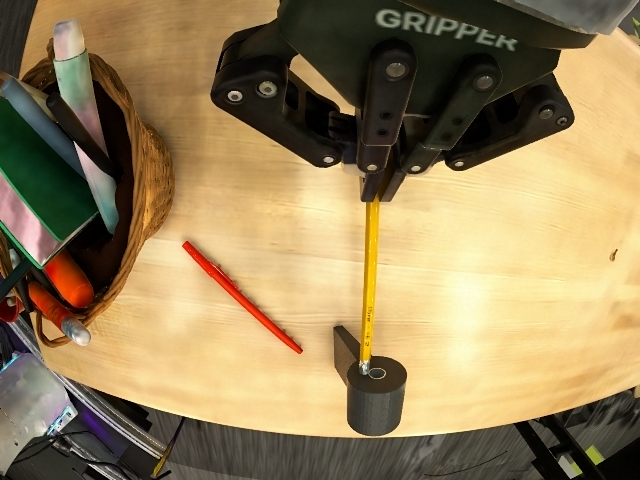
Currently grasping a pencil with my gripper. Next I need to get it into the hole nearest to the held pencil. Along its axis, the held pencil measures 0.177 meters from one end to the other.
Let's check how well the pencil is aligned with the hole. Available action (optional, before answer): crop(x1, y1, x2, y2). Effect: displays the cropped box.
crop(320, 320, 420, 420)
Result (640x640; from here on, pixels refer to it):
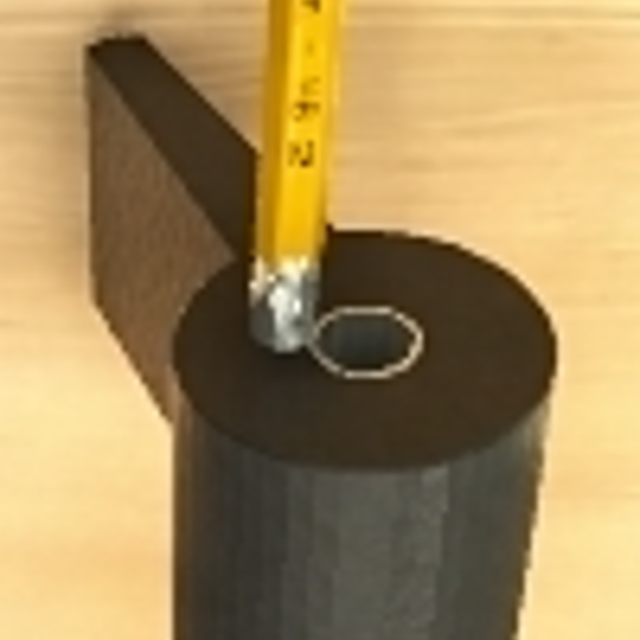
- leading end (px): [282, 328]
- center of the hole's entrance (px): [365, 340]
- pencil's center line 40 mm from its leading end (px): [303, 54]
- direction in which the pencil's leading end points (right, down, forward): [0.02, 0.95, 0.32]
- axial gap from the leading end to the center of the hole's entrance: 0.18 cm
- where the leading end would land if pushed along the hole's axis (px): [282, 339]

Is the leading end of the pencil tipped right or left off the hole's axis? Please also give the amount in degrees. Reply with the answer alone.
left, 2°

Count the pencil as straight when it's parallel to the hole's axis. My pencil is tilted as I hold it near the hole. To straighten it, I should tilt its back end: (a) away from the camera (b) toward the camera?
a
